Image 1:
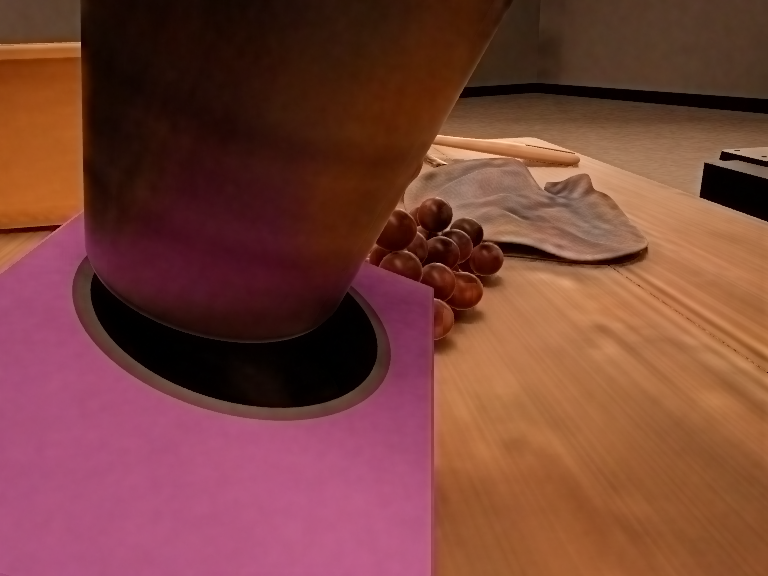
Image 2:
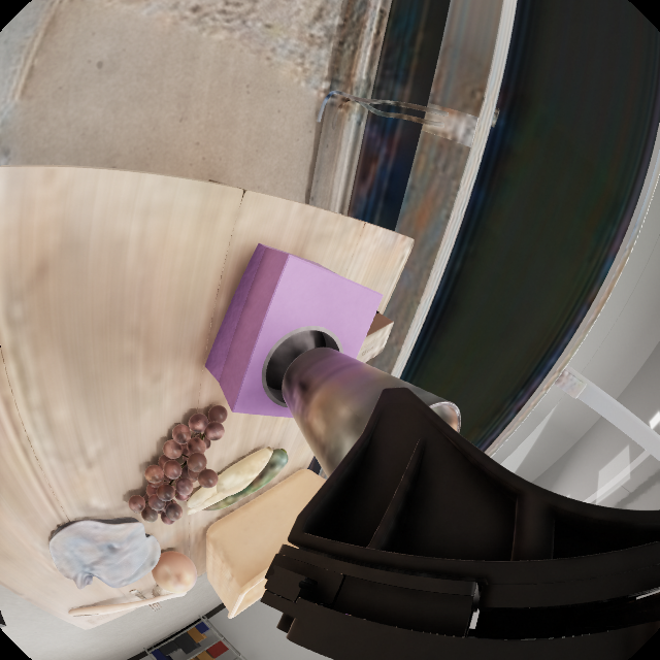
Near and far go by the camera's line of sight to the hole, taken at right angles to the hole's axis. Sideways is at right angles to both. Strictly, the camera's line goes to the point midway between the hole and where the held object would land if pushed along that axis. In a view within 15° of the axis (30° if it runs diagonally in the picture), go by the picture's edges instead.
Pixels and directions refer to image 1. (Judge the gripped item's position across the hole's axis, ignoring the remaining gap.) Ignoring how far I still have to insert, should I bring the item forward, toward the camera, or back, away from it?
I should bring it forward.

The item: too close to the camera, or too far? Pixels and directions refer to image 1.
Too far

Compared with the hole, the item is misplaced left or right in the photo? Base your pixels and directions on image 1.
Left

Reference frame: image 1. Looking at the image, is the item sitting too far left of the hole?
Yes

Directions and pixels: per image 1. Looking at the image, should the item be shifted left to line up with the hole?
No
